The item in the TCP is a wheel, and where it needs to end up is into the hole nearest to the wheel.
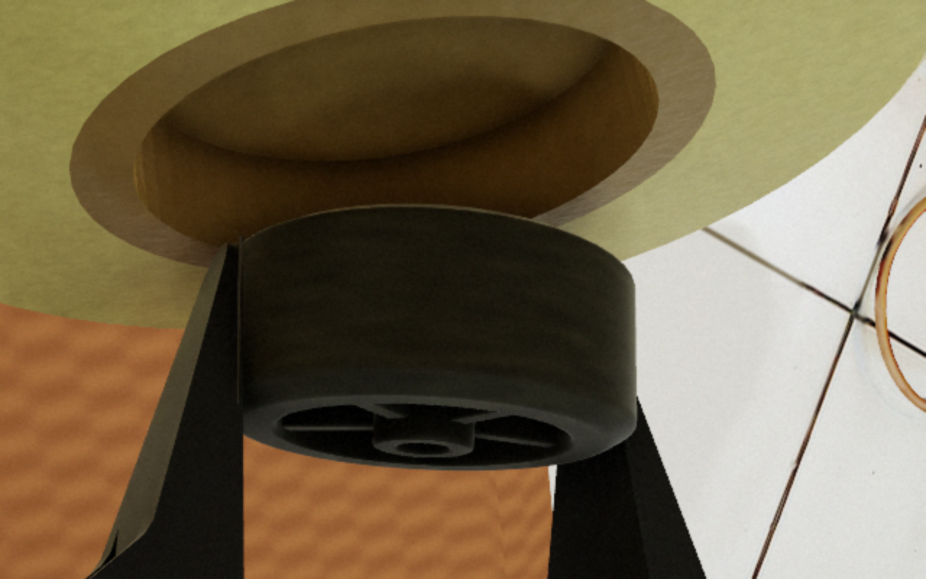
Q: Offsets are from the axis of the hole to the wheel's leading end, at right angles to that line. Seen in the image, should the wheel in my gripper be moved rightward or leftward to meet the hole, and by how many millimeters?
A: Leftward, 1.1 mm
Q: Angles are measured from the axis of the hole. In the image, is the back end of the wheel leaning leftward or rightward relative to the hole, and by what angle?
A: Leftward, 12°
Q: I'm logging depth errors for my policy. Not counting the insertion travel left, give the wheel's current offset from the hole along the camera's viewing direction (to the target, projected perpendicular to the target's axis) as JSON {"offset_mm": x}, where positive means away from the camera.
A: {"offset_mm": 18.1}
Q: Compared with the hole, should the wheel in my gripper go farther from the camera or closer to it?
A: It should go closer to the camera.
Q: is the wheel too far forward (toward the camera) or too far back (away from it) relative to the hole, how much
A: too far back, 18.1 mm
